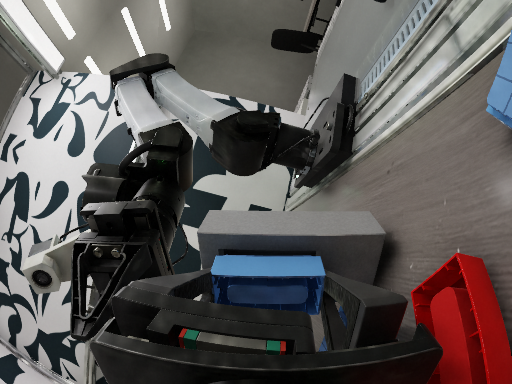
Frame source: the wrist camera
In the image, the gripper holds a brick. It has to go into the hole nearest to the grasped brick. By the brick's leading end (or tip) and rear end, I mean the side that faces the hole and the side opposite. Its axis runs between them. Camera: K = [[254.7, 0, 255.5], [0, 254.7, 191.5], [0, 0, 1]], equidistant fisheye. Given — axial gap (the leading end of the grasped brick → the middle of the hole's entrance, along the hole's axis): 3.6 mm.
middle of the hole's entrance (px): (268, 271)
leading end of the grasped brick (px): (268, 271)
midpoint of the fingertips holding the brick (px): (268, 279)
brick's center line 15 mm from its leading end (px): (267, 286)
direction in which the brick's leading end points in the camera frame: [0.06, -0.33, 0.94]
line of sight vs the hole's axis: 38.1°
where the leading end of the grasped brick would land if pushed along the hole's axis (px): (268, 268)
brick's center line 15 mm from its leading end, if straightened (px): (267, 287)
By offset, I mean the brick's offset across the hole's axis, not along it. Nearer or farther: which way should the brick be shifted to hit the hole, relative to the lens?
Farther
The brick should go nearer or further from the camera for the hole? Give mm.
Further, 2.3 mm.
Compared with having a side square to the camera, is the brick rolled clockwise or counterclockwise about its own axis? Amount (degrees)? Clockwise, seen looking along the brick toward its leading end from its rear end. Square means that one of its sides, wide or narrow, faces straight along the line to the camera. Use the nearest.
1.0° counterclockwise
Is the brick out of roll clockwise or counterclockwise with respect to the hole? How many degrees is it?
0.2° counterclockwise
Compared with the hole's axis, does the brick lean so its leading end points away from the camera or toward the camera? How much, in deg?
0.7° away
